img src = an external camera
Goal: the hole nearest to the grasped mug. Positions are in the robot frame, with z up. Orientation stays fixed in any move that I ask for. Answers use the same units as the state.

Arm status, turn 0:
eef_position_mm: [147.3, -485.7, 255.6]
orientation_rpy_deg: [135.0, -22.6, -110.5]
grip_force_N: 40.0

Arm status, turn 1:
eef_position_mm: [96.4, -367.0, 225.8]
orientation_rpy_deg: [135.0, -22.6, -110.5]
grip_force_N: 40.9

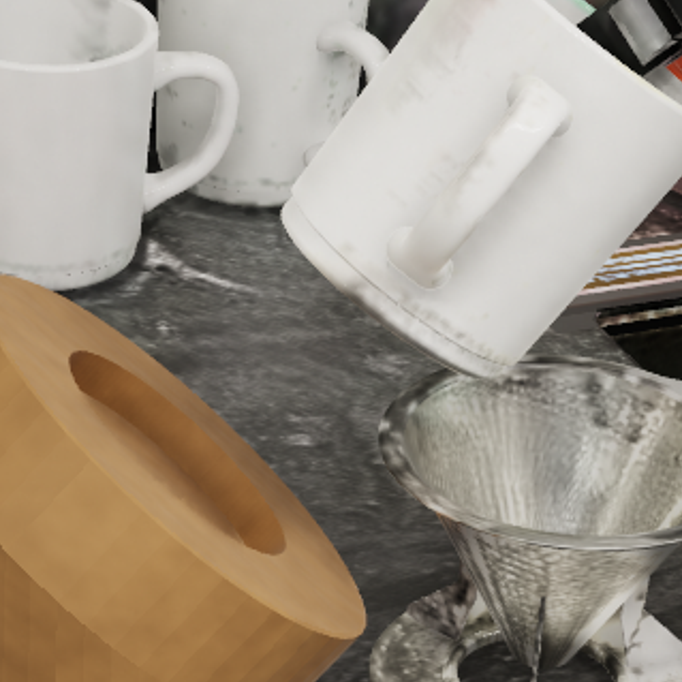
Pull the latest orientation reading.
[135.0, -22.6, -110.5]
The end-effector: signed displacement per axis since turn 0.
[-50.9, 118.7, -29.8]
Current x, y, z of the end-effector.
[96.4, -367.0, 225.8]
